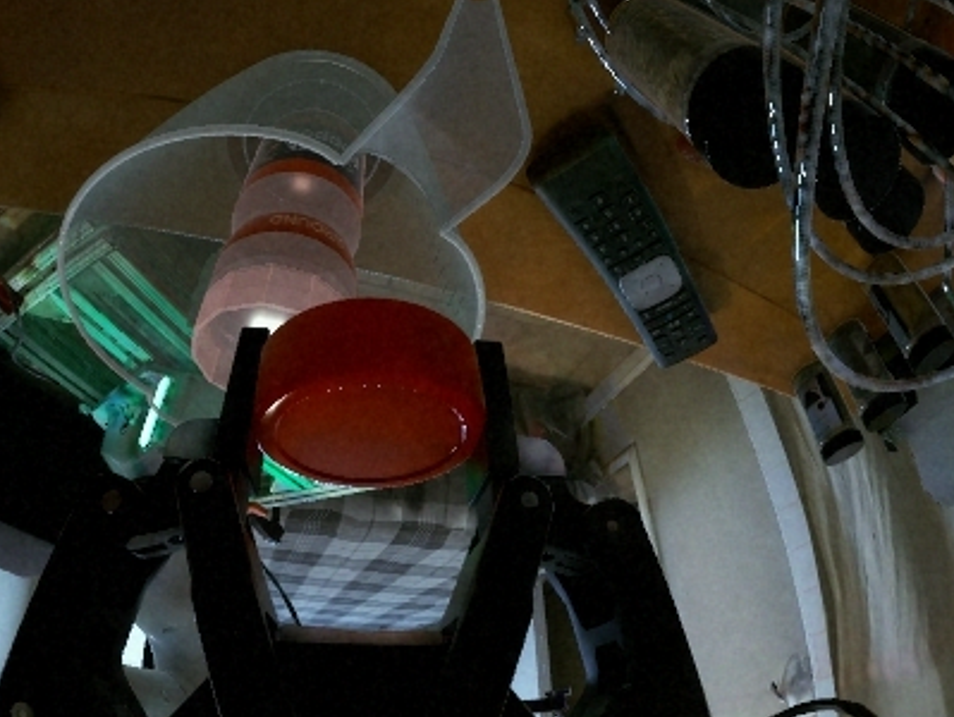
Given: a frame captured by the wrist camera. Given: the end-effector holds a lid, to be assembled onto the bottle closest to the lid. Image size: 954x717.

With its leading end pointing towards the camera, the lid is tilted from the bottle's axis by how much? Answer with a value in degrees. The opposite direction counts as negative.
-1
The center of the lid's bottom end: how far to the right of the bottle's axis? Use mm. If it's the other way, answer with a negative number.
27
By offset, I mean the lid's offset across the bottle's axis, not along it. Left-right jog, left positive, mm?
27 mm
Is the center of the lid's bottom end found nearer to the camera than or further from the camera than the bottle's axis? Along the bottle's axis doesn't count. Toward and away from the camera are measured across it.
Nearer
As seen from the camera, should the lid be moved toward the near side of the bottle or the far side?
far
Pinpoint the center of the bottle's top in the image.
[269, 361]
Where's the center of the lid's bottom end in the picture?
[368, 374]
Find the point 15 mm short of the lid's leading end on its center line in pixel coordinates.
[368, 425]
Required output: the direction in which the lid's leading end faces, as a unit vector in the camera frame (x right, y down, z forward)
[-0.03, -0.80, 0.61]
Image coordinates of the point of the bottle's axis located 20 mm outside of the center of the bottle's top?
[258, 419]
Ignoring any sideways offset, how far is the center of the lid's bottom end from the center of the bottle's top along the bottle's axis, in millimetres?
14 mm
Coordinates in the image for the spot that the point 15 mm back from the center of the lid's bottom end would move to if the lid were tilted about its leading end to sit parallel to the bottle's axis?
[366, 426]
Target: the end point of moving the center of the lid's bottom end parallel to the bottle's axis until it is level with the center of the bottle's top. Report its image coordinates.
[369, 332]
